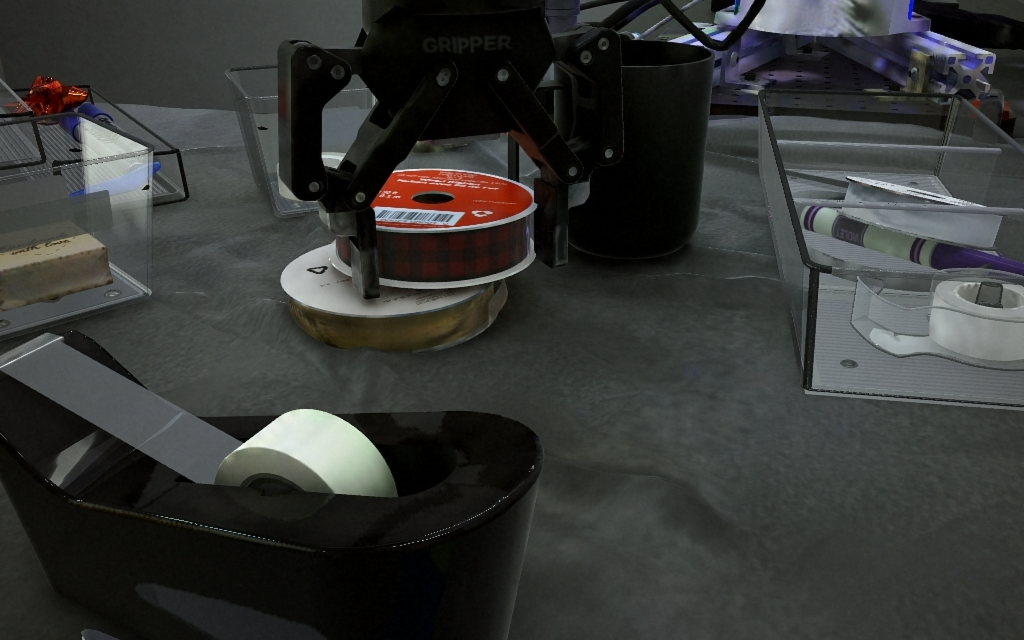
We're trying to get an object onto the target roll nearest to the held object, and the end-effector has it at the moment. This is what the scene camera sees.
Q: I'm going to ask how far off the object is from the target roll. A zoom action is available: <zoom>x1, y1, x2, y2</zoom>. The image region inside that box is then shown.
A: <zoom>300, 80, 660, 440</zoom>
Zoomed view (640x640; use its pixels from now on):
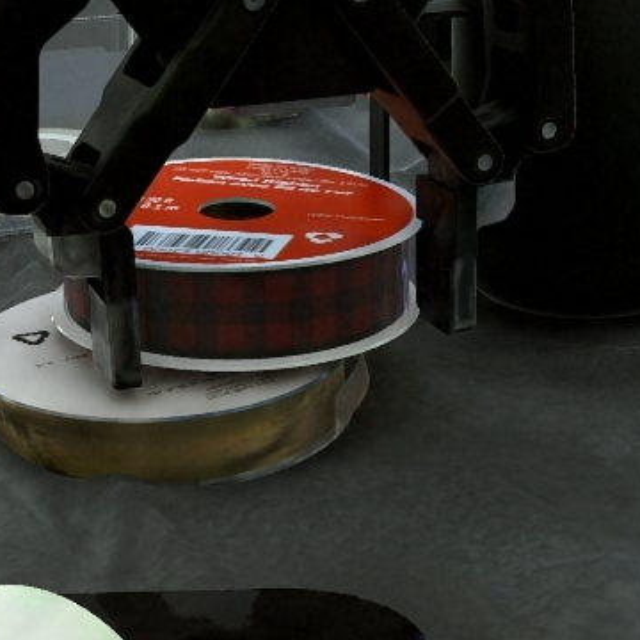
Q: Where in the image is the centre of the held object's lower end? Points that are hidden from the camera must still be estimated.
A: (237,301)
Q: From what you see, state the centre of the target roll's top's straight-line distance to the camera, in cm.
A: 45.9 cm
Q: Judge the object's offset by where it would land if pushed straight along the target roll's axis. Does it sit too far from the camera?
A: Yes.
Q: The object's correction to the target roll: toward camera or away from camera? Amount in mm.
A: Toward camera, 9.9 mm.
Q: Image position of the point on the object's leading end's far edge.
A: (233,244)
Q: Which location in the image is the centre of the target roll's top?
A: (211,323)
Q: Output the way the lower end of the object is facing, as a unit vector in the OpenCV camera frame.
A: [-0.01, 0.91, 0.41]
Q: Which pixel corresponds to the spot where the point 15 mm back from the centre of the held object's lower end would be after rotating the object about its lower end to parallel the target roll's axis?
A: (235,248)
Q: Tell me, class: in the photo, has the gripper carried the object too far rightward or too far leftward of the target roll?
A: It has carried it too far rightward.
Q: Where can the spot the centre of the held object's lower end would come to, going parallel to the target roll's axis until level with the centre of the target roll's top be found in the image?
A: (238,309)
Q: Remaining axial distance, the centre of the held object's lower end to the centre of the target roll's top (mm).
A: 2.1 mm
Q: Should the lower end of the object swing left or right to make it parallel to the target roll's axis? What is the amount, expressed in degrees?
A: 1° right
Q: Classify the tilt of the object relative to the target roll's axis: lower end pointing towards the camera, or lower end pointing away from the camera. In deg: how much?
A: 1° towards
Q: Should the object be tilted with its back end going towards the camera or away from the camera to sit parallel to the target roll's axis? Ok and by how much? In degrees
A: 1° towards
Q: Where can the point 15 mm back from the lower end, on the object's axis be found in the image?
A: (236,248)
